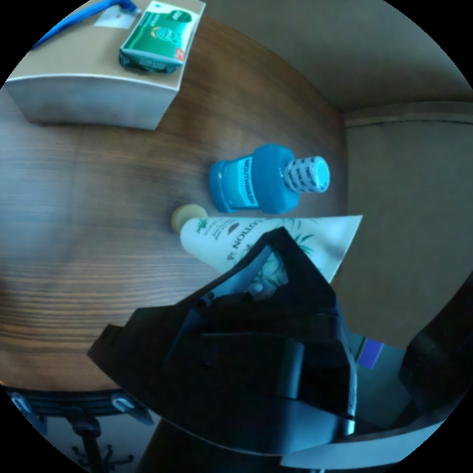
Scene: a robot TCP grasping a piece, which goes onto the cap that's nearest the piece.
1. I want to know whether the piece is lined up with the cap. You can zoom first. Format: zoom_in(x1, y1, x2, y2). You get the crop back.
zoom_in(170, 130, 330, 290)
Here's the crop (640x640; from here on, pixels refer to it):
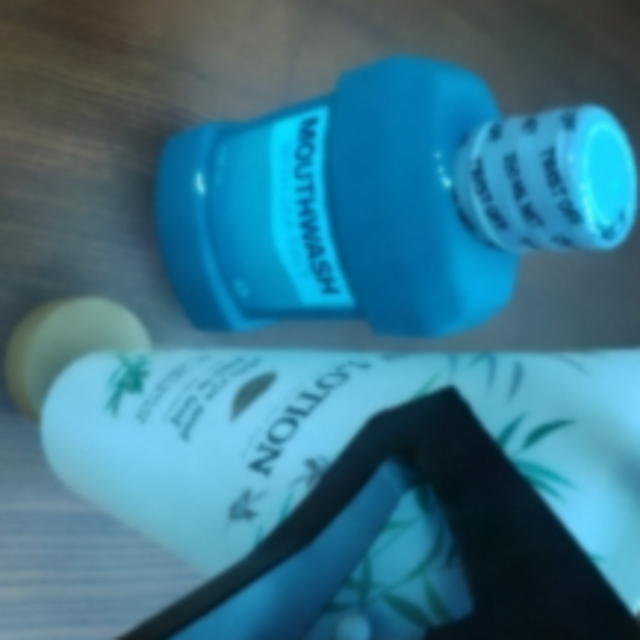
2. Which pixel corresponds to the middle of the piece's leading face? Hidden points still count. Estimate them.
(111, 425)
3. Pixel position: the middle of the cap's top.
(92, 369)
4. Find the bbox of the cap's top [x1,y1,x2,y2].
[24, 296, 156, 441]
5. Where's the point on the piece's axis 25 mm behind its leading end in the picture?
(142, 432)
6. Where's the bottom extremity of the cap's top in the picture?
(79, 440)
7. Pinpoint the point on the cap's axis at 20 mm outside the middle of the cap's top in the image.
(119, 372)
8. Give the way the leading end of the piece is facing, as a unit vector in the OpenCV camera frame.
[-0.54, -0.08, 0.84]
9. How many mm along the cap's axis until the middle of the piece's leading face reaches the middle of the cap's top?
7.5 mm
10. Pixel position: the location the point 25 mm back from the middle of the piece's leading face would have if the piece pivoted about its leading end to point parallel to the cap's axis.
(147, 435)
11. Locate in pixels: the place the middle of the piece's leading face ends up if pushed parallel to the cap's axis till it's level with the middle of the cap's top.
(101, 423)
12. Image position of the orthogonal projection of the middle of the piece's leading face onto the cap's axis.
(102, 370)
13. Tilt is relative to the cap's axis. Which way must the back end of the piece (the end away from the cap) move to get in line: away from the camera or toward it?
Away from the camera
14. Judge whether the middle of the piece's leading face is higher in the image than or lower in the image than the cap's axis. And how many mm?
Lower, 16.7 mm
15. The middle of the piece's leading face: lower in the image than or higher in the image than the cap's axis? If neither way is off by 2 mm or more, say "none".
Lower
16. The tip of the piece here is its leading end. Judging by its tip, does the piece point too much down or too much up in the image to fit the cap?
down
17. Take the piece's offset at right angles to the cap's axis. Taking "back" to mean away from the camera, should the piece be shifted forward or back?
forward
